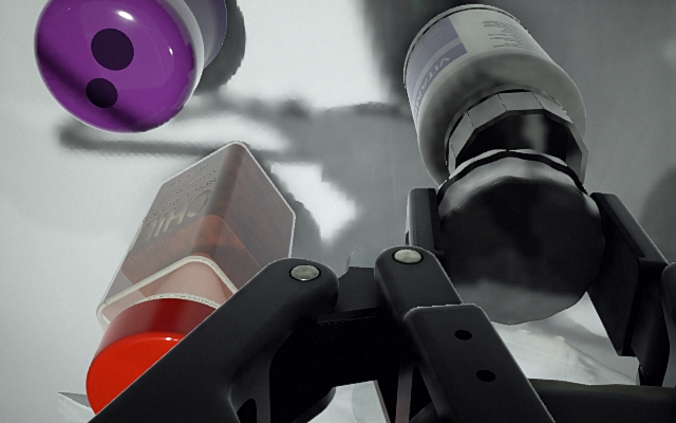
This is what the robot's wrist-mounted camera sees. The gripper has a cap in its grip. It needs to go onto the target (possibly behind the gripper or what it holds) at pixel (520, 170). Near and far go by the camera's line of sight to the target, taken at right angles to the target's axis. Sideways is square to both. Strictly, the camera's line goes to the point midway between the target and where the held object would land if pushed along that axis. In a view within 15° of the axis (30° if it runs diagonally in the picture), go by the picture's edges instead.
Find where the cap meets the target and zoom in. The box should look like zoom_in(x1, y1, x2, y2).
zoom_in(330, 50, 620, 340)
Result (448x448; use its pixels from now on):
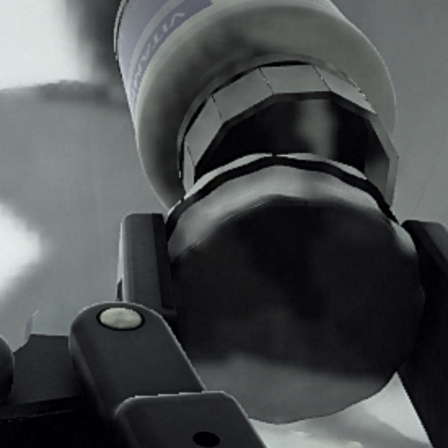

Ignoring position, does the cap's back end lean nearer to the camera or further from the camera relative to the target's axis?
Nearer

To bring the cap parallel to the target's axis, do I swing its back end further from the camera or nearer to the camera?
Further

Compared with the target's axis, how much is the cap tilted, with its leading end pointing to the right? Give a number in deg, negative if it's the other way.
1

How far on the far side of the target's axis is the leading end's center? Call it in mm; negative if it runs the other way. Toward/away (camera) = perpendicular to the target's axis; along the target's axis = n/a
5.5

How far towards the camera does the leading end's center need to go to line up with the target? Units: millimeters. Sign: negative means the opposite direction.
5.5
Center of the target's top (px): [294, 186]
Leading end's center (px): [275, 269]
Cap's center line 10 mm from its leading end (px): [285, 299]
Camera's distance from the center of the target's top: 17.8 cm
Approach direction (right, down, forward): [0.01, -0.50, 0.87]
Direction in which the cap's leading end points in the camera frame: [0.06, -0.43, 0.90]
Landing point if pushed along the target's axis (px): [259, 233]
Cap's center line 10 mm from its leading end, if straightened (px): [289, 304]
